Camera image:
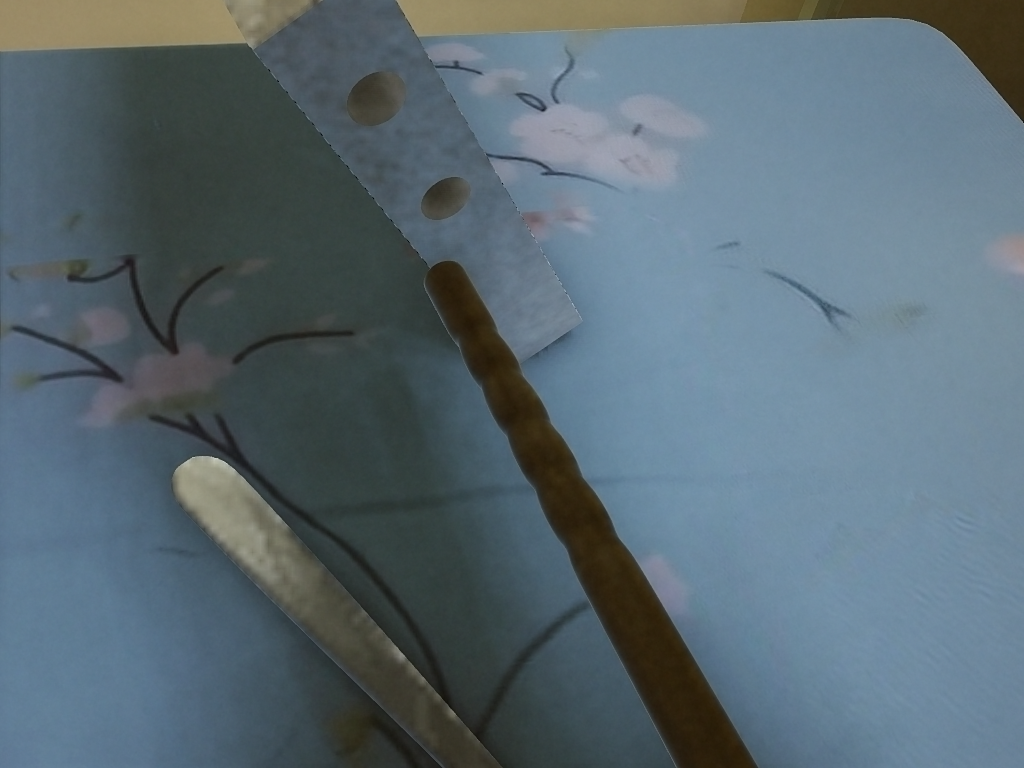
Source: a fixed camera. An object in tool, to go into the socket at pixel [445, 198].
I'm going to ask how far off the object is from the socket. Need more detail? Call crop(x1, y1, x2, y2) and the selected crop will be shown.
crop(260, 110, 580, 430)
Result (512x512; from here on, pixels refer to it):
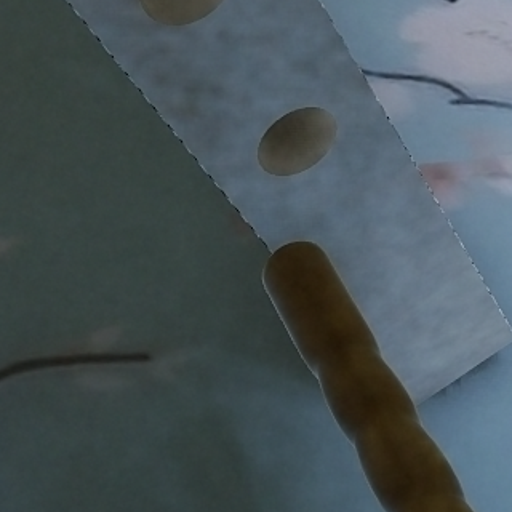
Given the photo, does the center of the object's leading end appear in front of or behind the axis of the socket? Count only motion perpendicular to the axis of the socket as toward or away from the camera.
Behind
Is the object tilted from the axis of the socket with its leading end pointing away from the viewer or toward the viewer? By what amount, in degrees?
13° away
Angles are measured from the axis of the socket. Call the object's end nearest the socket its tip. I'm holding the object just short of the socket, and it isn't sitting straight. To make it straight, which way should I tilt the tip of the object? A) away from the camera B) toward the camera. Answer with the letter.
B
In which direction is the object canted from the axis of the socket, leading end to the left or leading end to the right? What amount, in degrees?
2° right
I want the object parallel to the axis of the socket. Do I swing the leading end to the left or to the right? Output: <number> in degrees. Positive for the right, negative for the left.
-2
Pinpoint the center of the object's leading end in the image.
[293, 266]
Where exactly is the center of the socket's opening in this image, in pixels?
[297, 142]
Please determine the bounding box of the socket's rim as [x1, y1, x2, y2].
[257, 107, 337, 176]
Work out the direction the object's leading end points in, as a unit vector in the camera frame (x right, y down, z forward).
[-0.36, -0.64, 0.68]
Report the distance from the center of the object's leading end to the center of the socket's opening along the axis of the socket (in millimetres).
9
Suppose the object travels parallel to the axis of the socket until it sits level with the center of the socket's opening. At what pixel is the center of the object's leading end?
[259, 212]
